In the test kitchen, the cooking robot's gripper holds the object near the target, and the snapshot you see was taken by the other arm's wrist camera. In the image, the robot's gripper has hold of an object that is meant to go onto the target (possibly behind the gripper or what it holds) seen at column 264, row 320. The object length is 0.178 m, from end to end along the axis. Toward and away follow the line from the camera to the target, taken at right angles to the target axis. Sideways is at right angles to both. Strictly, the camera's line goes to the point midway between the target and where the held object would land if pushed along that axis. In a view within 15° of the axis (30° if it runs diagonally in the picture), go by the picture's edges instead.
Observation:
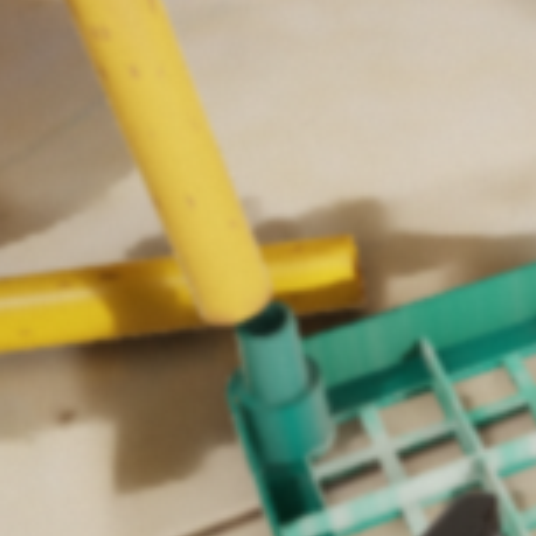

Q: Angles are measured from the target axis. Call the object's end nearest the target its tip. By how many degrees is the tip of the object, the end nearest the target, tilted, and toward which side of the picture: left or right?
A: 6.7° to the right
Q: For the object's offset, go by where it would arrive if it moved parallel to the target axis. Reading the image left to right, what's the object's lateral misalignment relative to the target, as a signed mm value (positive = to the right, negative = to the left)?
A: -5.6 mm
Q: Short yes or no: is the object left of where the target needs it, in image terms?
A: Yes
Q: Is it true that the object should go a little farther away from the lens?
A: No
